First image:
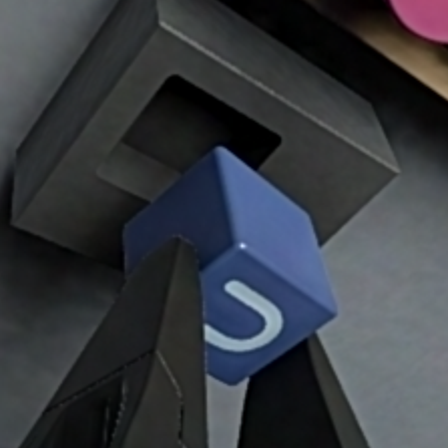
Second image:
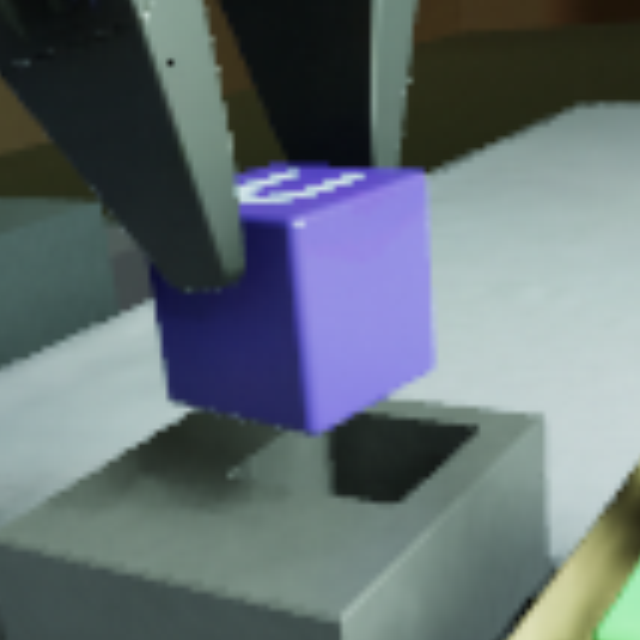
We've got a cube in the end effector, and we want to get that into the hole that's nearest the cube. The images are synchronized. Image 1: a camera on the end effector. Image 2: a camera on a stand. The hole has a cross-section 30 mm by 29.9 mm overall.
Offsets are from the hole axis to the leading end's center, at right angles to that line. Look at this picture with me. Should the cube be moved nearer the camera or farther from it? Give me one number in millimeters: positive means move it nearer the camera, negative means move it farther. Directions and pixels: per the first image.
+8 mm

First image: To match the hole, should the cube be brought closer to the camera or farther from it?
Closer

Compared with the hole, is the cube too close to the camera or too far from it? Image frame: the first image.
Too far

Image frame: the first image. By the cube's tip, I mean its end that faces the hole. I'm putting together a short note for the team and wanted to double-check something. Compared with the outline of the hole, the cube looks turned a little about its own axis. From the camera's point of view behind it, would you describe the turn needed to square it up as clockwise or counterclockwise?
Counterclockwise

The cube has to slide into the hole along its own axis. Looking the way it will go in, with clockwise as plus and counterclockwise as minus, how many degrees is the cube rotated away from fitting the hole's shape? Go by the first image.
+9°

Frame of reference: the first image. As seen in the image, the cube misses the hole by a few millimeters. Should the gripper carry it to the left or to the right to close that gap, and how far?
To the left, 3 mm

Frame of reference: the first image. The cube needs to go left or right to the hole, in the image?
Left

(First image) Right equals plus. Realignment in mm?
-3 mm
